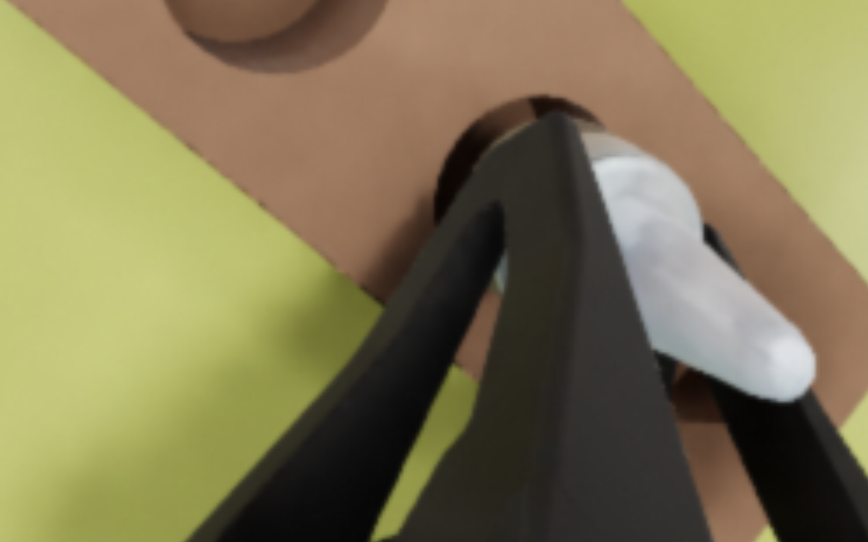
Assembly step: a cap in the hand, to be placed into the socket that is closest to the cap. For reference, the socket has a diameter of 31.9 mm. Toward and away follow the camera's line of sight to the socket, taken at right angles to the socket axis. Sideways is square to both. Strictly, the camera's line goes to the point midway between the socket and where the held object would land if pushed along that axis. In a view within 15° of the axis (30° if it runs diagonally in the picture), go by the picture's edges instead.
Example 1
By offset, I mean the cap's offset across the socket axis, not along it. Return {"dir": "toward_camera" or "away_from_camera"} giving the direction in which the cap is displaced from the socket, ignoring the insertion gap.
{"dir": "toward_camera"}
